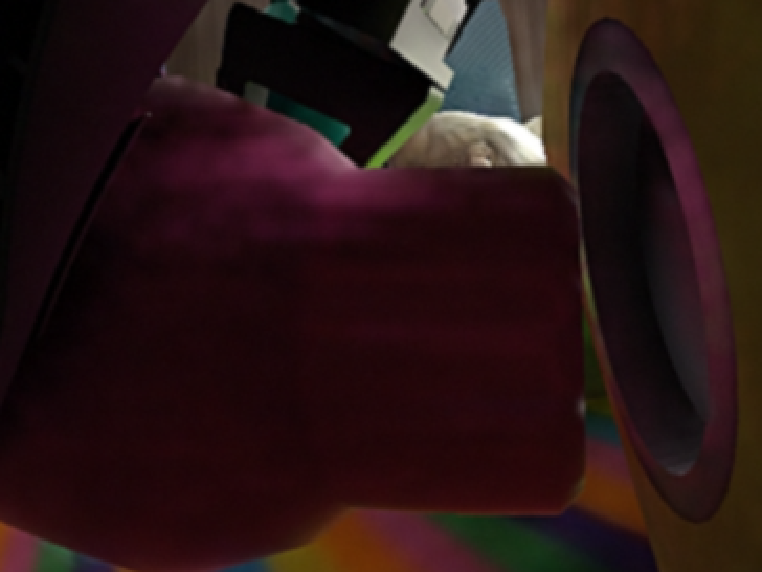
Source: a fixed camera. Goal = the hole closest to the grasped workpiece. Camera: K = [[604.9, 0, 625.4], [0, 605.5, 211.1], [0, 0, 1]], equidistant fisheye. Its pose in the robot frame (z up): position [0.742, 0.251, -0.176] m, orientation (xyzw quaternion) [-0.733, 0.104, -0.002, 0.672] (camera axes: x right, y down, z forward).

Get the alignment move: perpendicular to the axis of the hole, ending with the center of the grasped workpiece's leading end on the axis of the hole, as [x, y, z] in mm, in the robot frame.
[1.6, -13.7, 12.4]
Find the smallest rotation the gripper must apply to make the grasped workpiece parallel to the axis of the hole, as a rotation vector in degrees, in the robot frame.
[1, -8, 9]
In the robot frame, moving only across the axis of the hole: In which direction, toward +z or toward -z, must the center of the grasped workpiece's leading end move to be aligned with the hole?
+z
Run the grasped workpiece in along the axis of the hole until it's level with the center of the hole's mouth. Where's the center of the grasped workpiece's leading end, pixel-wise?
(614, 331)
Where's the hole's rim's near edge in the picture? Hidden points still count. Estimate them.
(692, 247)
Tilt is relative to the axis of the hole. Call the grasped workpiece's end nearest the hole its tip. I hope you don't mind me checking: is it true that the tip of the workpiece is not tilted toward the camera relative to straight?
No
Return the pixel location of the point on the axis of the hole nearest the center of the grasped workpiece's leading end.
(582, 283)
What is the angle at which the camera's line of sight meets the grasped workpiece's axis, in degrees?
88 deg
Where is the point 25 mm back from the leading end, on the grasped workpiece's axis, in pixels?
(435, 339)
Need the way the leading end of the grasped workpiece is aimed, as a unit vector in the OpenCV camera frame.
[0.99, -0.01, 0.11]
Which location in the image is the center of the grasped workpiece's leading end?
(577, 339)
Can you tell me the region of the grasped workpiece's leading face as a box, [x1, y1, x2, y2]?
[572, 180, 586, 498]
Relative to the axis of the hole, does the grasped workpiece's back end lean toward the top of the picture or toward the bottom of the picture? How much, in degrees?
Up, 10 deg
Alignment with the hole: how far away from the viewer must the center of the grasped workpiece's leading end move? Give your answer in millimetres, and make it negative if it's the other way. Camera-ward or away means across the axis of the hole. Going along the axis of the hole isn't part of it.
-16.5
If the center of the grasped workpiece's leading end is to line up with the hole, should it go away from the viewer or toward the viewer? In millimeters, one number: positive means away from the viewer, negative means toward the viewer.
-16.5
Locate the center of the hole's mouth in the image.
(625, 275)
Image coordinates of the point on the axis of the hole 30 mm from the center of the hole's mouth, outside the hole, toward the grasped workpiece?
(425, 311)
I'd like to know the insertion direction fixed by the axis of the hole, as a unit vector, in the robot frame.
[0.99, 0.11, 0.00]
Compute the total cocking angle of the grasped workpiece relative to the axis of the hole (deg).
12 deg
